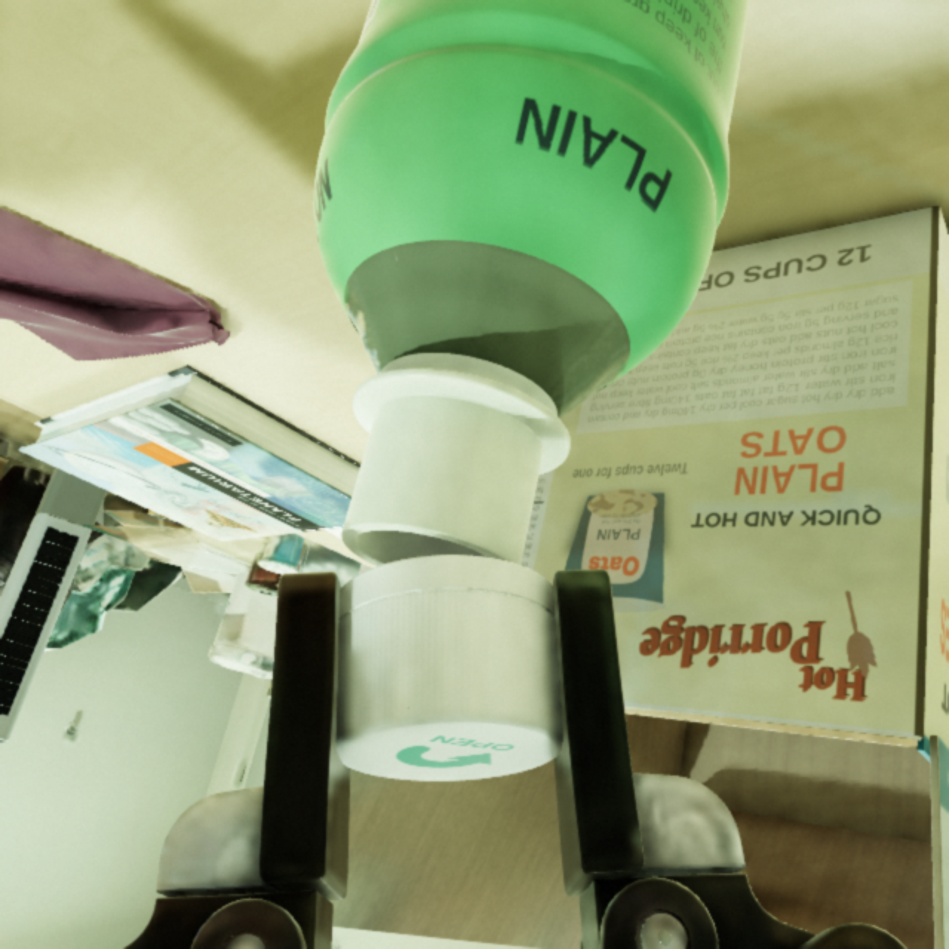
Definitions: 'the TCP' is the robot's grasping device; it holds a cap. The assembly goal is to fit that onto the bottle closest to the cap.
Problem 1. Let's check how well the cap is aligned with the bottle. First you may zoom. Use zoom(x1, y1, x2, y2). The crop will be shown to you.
zoom(240, 340, 680, 780)
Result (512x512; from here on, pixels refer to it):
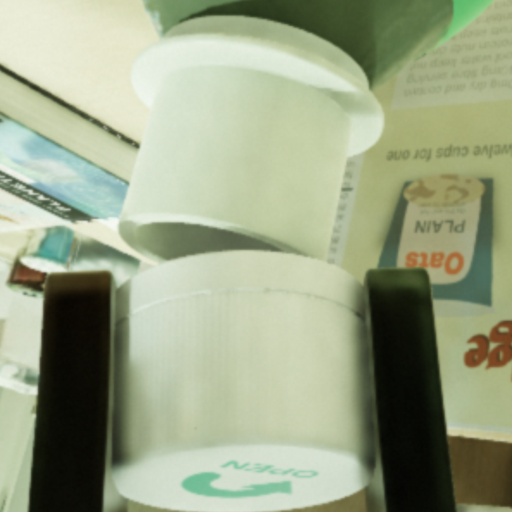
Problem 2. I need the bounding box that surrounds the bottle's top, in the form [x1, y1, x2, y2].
[118, 215, 323, 291]
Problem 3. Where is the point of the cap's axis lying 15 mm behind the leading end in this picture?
[242, 431]
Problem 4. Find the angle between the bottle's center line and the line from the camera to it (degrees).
74°
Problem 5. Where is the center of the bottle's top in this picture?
[219, 256]
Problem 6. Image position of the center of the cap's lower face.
[240, 307]
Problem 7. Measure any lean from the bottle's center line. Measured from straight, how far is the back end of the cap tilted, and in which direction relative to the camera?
11°, toward the camera
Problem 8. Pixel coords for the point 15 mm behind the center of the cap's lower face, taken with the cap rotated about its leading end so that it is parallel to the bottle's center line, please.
[211, 433]
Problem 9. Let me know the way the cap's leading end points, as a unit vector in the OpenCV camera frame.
[-0.03, -0.85, 0.52]
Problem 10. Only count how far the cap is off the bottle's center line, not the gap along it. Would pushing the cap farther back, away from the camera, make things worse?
Yes
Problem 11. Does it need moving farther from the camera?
No.
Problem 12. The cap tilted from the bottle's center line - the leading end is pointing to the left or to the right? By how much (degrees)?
left, 13°
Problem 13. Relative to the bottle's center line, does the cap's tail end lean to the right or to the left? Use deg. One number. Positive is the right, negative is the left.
13
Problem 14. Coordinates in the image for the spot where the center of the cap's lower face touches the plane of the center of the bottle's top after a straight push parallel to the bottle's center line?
[249, 267]
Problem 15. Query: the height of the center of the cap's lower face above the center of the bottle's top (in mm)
5.0 mm
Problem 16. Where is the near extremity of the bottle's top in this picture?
[225, 224]
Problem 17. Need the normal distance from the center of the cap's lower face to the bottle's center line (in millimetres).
4.2 mm
